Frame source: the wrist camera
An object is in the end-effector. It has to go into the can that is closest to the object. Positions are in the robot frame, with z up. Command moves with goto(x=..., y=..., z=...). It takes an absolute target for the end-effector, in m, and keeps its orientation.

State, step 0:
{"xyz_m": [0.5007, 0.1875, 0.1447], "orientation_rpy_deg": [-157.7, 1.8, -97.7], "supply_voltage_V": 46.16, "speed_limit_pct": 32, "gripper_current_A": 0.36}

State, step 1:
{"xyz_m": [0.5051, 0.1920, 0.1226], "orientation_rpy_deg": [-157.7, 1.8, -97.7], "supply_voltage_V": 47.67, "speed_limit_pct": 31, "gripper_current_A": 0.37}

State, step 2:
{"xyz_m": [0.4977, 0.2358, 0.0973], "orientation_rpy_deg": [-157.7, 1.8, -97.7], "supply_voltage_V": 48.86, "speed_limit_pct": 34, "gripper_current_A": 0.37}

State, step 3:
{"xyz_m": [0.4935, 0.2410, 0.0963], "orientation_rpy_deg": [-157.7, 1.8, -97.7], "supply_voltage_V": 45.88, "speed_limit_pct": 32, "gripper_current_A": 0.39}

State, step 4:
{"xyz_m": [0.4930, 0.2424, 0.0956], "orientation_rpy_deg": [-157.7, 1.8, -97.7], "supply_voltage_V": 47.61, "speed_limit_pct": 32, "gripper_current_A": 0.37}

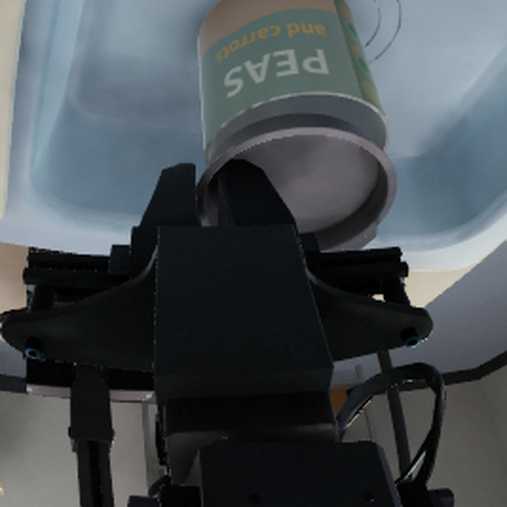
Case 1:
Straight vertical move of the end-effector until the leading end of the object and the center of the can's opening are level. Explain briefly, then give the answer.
Now at [0.4930, 0.2424, 0.0956]
Move by [0.0000, 0.0000, -0.0067]
x: 0.4930 + 0.0000 = 0.4930
y: 0.2424 + 0.0000 = 0.2424
z: 0.0956 - 0.0067 = 0.0889
Final answer: goto(x=0.4930, y=0.2424, z=0.0889)

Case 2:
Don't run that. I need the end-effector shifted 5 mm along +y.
goto(x=0.4930, y=0.2474, z=0.0956)

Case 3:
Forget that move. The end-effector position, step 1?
[0.5051, 0.1920, 0.1226]
